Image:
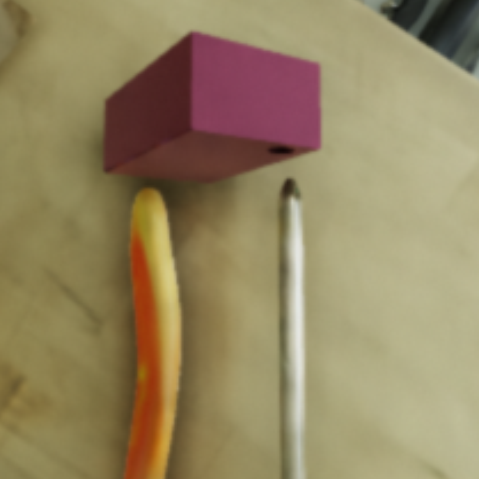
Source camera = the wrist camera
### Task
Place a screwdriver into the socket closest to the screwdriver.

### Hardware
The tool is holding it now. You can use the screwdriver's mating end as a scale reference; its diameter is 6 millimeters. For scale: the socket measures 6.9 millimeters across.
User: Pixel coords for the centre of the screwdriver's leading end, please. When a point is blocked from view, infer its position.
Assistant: (289, 178)
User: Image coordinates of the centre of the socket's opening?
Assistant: (281, 150)
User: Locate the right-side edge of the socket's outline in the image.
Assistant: (295, 150)
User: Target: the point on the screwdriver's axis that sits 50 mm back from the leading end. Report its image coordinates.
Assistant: (292, 384)
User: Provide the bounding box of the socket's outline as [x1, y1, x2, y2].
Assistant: [267, 147, 295, 153]
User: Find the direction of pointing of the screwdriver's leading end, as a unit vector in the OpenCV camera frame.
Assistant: [-0.01, -1.00, 0.09]
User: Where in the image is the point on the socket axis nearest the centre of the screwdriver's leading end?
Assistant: (281, 176)
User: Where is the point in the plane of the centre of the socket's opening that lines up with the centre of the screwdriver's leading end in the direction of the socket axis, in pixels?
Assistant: (289, 152)
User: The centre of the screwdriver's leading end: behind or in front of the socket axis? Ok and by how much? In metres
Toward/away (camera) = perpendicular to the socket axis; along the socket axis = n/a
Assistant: Can't tell exactly from this view: somewhere between 0.0000 m and 0.0110 m behind. I'd look again from closer, or from another side.
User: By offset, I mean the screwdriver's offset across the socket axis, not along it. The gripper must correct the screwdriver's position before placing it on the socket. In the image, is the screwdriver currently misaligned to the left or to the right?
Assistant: To the right
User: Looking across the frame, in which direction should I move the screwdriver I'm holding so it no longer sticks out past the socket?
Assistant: To the left.
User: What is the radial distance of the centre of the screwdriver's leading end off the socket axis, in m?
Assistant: 0.0031 m
